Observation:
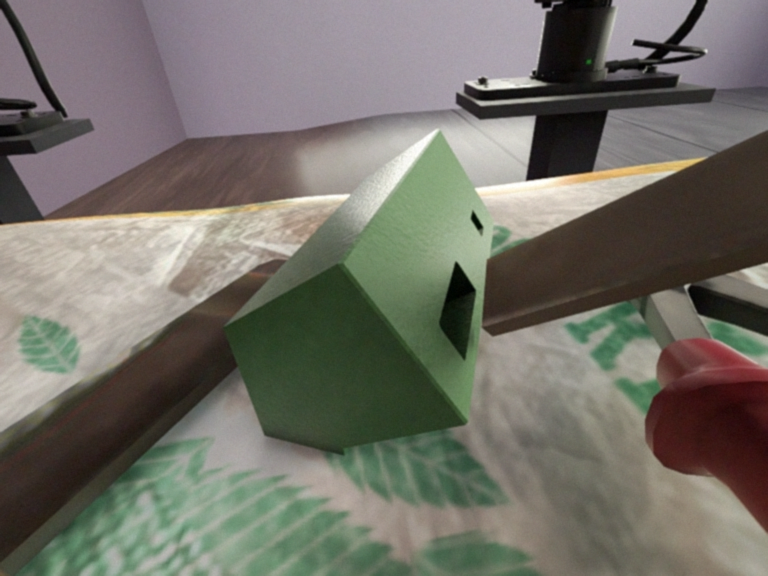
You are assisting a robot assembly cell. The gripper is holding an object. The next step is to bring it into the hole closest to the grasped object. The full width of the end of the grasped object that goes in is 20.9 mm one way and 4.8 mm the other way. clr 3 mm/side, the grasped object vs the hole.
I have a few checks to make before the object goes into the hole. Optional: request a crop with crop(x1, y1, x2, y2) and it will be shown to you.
crop(318, 0, 768, 450)
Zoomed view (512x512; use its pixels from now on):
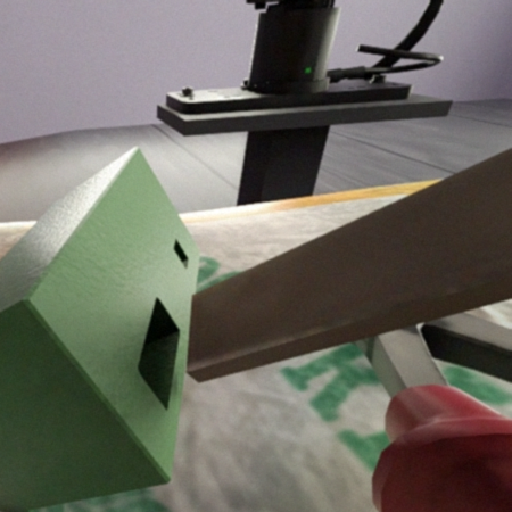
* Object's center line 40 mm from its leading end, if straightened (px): [419, 250]
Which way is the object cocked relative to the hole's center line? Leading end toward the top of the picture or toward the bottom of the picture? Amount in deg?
0°
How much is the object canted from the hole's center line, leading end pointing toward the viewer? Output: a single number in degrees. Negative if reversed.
-11
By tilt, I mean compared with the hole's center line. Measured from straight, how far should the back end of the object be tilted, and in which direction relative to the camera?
11°, away from the camera
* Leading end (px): [193, 336]
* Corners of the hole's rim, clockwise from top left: [156, 295], [180, 330], [167, 411], [136, 369]
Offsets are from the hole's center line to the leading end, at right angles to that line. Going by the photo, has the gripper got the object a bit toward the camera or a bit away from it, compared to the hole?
A bit away from the camera, 6 mm.
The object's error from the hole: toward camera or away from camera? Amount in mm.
Away from camera, 6 mm.
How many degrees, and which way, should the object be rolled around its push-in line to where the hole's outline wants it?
15° clockwise.
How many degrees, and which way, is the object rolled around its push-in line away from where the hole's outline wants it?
15° counterclockwise.
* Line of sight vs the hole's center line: 67°
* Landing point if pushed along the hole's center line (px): [171, 344]
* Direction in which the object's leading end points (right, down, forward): [-0.65, 0.33, 0.69]
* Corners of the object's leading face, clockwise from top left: [189, 294], [202, 306], [197, 383], [182, 371]
